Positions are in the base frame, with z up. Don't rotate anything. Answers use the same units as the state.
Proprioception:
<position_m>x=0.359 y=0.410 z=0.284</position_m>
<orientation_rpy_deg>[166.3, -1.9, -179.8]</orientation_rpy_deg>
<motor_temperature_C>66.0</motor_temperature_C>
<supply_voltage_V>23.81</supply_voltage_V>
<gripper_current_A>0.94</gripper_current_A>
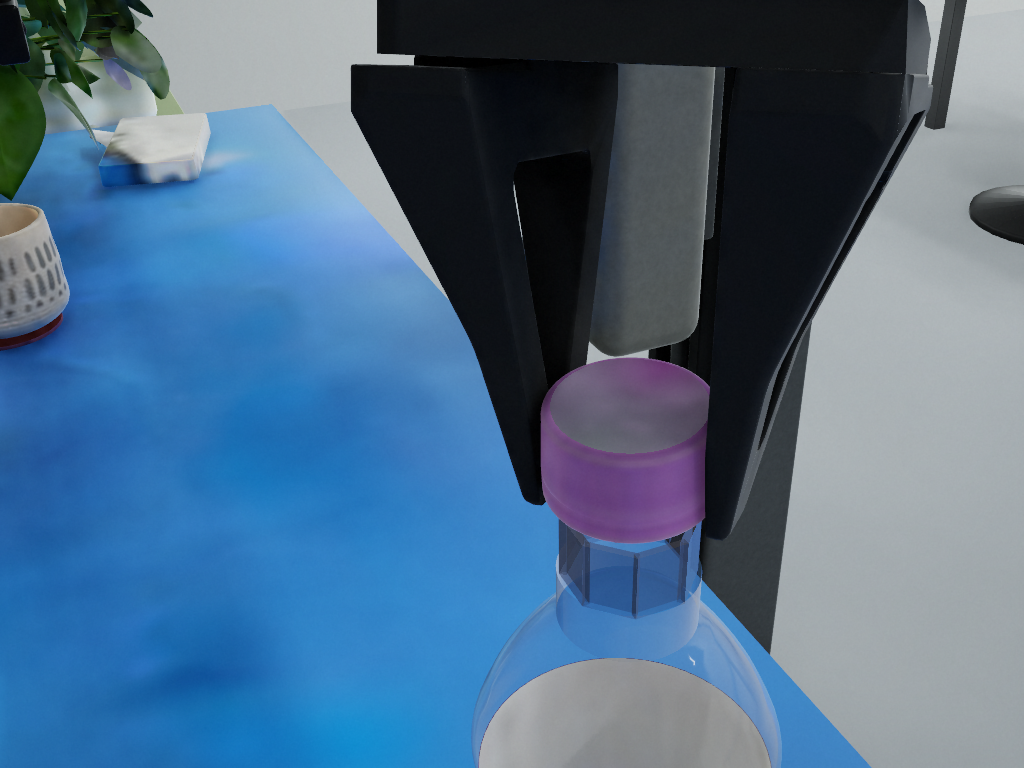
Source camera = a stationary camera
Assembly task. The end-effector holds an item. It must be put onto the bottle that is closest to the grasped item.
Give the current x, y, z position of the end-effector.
x=0.359 y=0.410 z=0.284
